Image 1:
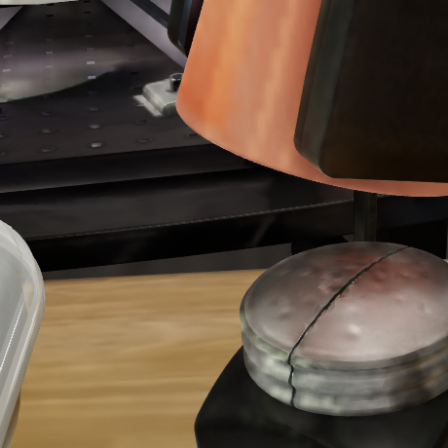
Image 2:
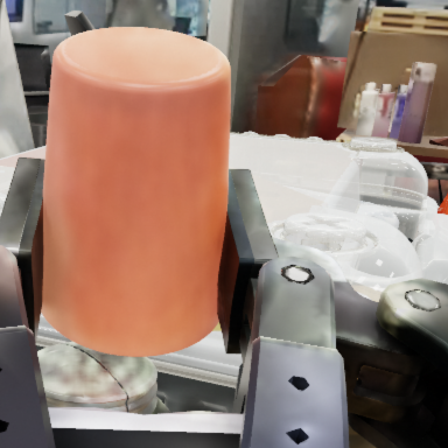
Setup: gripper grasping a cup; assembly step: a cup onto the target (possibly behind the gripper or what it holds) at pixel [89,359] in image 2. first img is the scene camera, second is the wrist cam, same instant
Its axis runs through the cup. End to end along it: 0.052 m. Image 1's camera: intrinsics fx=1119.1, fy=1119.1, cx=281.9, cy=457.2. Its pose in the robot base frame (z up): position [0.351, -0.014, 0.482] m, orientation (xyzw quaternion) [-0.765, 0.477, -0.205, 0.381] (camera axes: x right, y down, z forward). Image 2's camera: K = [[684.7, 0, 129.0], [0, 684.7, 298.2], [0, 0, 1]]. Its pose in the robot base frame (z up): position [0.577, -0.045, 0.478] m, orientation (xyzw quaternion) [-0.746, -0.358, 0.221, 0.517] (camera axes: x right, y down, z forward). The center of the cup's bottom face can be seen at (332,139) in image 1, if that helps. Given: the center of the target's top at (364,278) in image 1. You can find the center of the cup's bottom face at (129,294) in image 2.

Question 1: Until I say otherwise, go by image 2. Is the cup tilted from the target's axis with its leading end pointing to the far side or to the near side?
far side
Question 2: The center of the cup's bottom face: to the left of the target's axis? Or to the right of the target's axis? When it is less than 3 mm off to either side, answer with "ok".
right
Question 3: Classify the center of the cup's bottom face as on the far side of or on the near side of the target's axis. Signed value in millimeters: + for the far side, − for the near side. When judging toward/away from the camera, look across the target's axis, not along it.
0
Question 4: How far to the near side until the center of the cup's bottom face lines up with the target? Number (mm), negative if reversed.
0
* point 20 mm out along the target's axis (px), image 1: (363,130)
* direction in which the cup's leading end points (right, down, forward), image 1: [-0.22, 0.82, 0.52]
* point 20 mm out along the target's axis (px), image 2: (91,275)
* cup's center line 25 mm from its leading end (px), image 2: (134,193)
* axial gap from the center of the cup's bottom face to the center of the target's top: 16 mm
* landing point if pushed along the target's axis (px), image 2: (127,359)
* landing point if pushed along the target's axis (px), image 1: (335,250)
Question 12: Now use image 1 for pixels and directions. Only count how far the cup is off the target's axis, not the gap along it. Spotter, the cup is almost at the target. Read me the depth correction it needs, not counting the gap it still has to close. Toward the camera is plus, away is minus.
+8 mm
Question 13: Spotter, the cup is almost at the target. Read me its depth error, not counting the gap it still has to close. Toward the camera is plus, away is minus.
-8 mm
